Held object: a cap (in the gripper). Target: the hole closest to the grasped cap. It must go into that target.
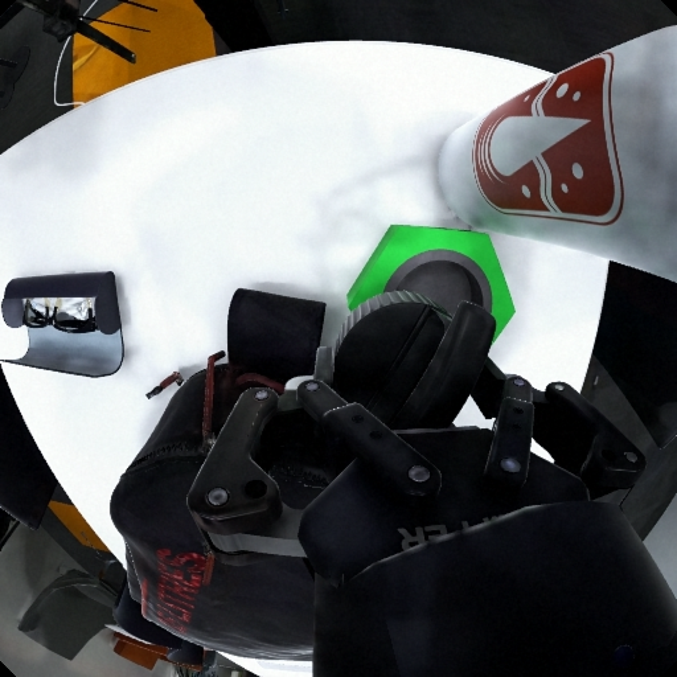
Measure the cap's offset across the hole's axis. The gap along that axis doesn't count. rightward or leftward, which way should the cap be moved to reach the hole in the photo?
rightward

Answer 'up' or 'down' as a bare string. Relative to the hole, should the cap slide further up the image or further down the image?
up
